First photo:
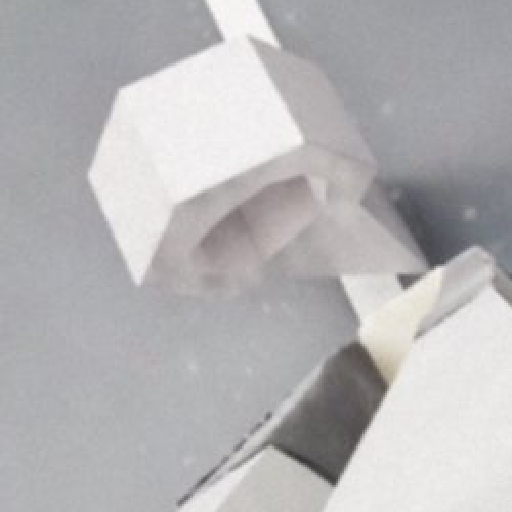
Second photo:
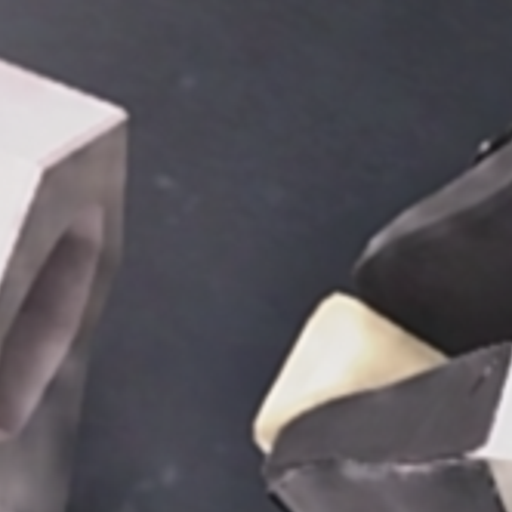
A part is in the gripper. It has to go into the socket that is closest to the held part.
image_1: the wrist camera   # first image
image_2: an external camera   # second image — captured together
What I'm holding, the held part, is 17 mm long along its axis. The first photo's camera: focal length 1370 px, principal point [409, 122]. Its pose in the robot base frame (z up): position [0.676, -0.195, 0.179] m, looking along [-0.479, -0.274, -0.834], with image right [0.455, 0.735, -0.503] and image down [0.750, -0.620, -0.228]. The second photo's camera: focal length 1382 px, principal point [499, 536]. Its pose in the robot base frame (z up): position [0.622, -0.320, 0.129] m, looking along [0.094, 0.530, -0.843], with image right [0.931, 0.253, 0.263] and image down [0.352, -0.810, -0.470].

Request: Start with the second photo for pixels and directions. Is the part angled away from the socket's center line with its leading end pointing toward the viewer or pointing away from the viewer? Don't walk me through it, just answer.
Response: Toward

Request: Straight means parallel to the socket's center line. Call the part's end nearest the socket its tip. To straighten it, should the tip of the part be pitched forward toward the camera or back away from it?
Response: The tip should be pitched back away from the camera.
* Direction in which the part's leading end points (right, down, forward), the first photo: [-0.52, -0.82, 0.26]
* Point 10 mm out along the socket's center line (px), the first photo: [294, 292]
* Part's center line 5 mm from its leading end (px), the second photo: [342, 394]
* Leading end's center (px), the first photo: [406, 292]

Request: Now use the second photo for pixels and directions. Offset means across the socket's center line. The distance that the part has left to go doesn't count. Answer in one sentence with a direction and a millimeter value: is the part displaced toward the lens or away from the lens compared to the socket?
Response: It is displaced 11 mm away from the lens.

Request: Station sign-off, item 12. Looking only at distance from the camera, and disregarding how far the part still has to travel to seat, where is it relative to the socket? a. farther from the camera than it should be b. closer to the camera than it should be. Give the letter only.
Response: a
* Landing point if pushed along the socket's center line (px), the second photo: [100, 289]
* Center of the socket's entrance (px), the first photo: [260, 227]
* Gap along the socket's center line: 16 mm
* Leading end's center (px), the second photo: [289, 362]
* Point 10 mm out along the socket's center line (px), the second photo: [178, 375]
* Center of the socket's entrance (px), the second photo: [46, 325]
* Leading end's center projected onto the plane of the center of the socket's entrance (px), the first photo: [348, 189]
